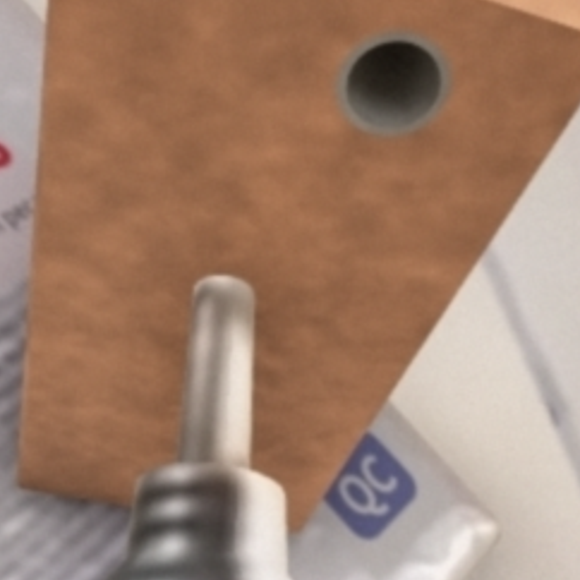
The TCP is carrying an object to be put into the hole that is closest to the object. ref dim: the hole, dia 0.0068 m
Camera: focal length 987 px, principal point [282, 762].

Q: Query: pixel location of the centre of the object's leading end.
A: [224, 293]
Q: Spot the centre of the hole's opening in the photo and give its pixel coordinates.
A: [393, 86]
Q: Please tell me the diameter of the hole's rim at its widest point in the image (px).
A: 97 px
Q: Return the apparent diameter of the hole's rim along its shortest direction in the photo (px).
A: 85 px
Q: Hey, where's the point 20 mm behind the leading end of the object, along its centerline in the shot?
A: [208, 528]
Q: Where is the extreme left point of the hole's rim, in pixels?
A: [345, 86]
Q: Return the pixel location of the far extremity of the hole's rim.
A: [388, 128]
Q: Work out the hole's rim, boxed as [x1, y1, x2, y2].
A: [345, 41, 441, 127]
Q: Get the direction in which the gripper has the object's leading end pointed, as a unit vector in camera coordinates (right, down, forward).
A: [0.06, -0.99, 0.11]
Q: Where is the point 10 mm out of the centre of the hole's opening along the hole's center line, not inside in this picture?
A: [394, 200]
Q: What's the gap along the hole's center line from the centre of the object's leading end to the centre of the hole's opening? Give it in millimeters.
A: 7.4 mm
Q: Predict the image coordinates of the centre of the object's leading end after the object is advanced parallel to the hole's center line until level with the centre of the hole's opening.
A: [227, 219]
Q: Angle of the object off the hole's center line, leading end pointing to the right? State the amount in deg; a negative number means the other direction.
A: 2
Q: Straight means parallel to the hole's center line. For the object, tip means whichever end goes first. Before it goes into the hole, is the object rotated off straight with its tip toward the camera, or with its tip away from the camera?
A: It's rotated with its tip toward the camera.
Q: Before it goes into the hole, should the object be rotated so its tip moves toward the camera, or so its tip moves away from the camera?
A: It should be rotated so its tip moves away from the camera.
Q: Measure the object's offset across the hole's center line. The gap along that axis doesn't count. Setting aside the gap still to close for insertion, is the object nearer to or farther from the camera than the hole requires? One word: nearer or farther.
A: farther
